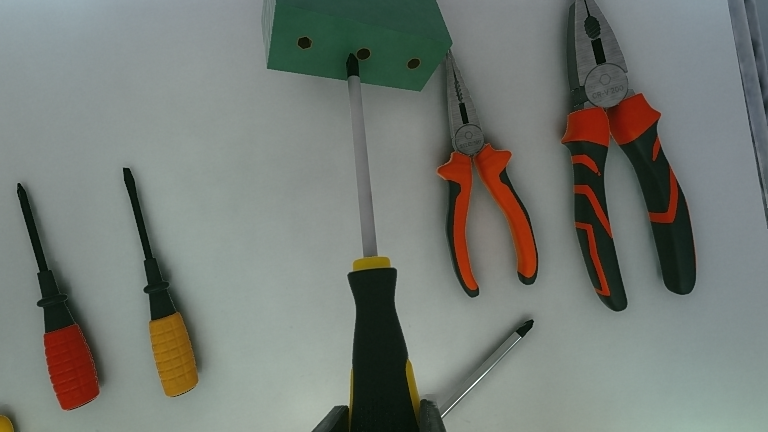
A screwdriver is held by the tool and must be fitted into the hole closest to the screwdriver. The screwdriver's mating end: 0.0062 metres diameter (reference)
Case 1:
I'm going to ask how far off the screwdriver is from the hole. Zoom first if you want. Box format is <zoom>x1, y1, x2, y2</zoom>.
<zoom>310, 20, 410, 120</zoom>
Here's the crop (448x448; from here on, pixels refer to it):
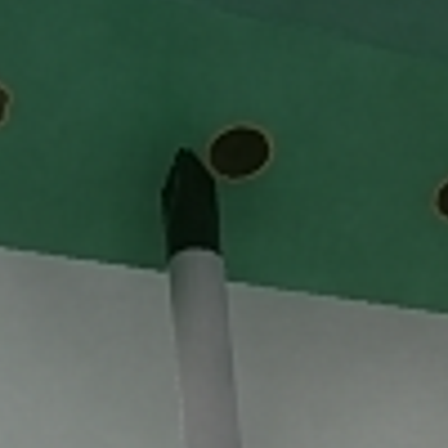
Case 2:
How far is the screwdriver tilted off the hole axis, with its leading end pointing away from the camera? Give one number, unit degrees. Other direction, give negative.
-7
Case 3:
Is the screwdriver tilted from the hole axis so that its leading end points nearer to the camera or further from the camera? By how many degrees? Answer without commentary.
nearer, 7°
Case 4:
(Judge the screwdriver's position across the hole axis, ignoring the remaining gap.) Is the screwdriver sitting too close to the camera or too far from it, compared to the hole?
Too close
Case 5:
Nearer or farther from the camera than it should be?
nearer
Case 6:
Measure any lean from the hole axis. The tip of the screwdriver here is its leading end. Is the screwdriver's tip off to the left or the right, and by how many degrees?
The right, 7°
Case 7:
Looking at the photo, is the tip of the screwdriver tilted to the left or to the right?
To the right.
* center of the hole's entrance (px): (239, 153)
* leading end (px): (185, 153)
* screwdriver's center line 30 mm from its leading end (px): (208, 393)
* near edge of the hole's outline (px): (233, 128)
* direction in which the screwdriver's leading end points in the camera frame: [-0.10, -0.97, 0.23]
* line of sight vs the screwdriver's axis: 51°
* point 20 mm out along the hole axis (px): (274, 290)
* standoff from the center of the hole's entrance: 0.6 mm
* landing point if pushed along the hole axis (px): (184, 149)
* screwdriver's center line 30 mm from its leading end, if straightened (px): (236, 366)
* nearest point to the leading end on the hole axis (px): (240, 157)
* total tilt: 10°
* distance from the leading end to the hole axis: 6.4 mm
